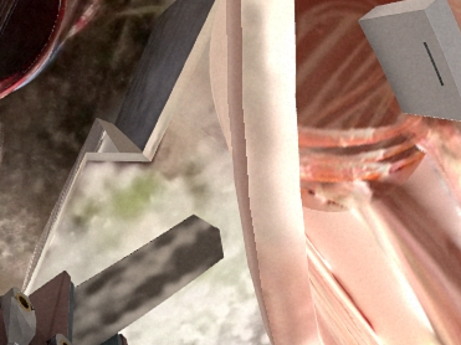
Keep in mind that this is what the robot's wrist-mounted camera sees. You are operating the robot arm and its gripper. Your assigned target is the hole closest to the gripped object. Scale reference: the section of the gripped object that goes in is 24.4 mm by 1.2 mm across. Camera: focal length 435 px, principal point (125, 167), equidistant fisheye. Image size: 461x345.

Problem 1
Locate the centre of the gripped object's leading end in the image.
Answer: (219, 229)
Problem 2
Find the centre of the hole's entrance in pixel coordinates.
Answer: (434, 64)
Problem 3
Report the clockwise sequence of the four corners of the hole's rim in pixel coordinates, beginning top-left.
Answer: (422, 42), (425, 42), (444, 86), (441, 86)
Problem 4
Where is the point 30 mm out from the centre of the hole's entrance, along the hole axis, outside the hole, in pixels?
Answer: (399, 96)
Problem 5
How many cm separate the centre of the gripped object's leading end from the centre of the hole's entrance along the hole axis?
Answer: 13.70 cm
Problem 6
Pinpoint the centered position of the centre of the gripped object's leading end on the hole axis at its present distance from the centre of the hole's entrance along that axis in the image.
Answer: (227, 240)
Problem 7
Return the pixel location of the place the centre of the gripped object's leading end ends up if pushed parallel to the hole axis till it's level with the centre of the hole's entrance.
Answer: (428, 53)
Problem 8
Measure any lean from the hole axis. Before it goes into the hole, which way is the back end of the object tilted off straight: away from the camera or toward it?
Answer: The back end is tilted 4° away from the camera.
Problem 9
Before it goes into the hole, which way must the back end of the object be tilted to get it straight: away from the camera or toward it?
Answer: The back end must be tilted 4° toward the camera.
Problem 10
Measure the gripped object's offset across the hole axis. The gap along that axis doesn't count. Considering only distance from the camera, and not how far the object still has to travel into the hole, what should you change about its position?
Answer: Move it farther from the camera
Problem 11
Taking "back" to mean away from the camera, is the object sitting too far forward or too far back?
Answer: too far forward
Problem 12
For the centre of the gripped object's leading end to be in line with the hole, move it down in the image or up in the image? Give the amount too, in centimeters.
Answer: Down, 0.58 cm
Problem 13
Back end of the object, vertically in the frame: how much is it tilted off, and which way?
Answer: 2°, up
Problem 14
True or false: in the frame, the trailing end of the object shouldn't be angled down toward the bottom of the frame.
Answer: False
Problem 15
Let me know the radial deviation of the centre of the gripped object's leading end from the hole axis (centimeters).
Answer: 0.61 cm
